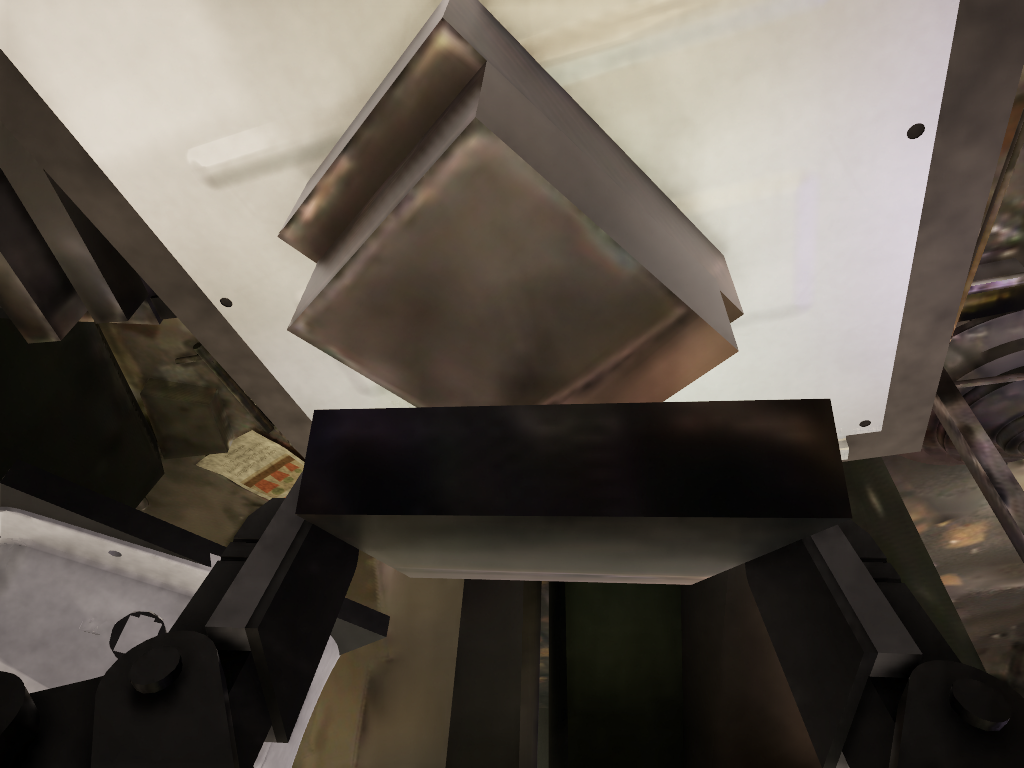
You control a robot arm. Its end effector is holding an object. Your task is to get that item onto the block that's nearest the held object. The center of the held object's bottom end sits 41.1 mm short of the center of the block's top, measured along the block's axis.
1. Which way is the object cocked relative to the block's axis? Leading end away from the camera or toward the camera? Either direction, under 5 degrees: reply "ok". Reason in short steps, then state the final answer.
If it were straight, the object would be seen about 55° from end-on
It's seen about 75° from end-on
Its tail end leans 75 - 55 = 20° away from the camera, so its leading end points toward the camera
Answer: toward
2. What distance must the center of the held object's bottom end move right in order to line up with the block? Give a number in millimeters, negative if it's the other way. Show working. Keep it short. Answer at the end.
Leading end at (552, 478), block at (518, 347)
Gap along the axis ≈ 41.1 mm
Pushed straight on, it lands at (551, 341)
Its miss has a component of 32.5 px right
Scale that way ≈ 4.0 px/mm
Offset = 32.5 / 4.0 = 8.1 mm
Answer: -8.1
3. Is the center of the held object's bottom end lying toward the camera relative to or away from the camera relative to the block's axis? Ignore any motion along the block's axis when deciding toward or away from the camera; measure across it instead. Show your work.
Leading end at (552, 478), block at (518, 347)
Gap along the axis ≈ 41.1 mm
Pushed straight on, it lands at (551, 341)
Its miss has a component of 6.7 px toward the camera
Scale that way ≈ 2.96 px/mm
Offset = 6.7 / 2.96 = 2.3 mm
Answer: toward
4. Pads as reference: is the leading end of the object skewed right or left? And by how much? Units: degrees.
0 degrees
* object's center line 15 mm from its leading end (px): (551, 554)
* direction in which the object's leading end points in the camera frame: [0.04, -0.92, 0.40]
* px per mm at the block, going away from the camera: 2.9
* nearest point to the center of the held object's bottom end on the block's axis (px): (511, 483)
